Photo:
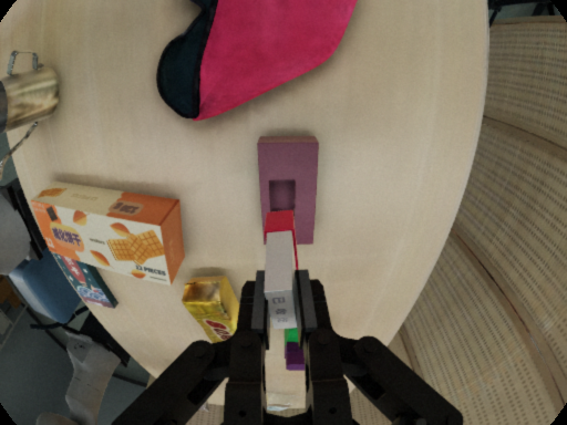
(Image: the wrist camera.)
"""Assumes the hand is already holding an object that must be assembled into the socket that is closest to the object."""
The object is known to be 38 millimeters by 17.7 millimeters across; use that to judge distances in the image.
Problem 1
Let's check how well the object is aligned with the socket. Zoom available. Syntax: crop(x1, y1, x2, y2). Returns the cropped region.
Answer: crop(200, 90, 440, 330)
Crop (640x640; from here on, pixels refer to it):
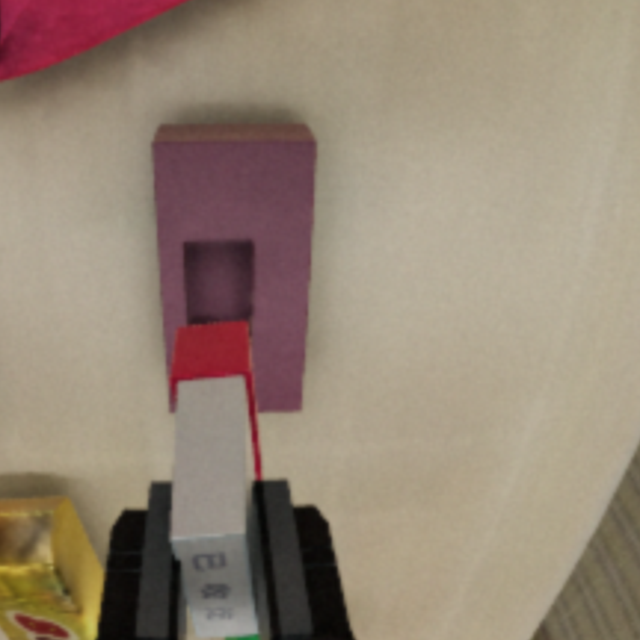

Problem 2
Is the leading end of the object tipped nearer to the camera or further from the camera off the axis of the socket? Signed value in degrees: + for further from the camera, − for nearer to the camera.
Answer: 0

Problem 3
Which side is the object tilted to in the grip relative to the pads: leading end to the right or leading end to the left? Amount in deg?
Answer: 2 deg right

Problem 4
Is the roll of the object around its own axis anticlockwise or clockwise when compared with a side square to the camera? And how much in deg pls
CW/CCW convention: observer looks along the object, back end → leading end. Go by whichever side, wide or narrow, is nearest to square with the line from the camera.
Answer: 7 deg anticlockwise

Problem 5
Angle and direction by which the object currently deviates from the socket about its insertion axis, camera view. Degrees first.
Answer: 6° counterclockwise

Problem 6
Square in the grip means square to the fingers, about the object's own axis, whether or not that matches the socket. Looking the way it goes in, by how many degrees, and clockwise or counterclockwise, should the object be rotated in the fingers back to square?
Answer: It should be rotated 6° clockwise back to square.

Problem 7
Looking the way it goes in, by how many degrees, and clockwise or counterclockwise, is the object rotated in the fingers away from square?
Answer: It's rotated 6° counterclockwise away from square.

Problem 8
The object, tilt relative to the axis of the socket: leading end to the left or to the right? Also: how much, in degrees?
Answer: 1 deg right

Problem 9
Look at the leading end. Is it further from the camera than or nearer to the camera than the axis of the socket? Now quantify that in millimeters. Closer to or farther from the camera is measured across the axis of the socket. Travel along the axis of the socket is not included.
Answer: 7.1 mm nearer

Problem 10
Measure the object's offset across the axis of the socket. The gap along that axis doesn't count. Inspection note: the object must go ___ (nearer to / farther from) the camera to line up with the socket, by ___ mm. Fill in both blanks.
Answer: Farther from, 7.1 mm

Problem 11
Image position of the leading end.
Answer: (220, 385)

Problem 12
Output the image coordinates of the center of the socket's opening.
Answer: (219, 298)

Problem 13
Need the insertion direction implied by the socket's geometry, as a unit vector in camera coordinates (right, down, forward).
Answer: [-0.01, -0.51, 0.86]

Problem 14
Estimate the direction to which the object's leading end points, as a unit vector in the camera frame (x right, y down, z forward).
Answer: [0.00, -0.51, 0.86]

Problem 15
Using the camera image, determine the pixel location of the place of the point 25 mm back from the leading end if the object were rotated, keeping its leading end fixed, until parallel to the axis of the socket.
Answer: (221, 450)

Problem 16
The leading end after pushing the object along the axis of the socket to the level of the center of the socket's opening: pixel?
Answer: (219, 279)
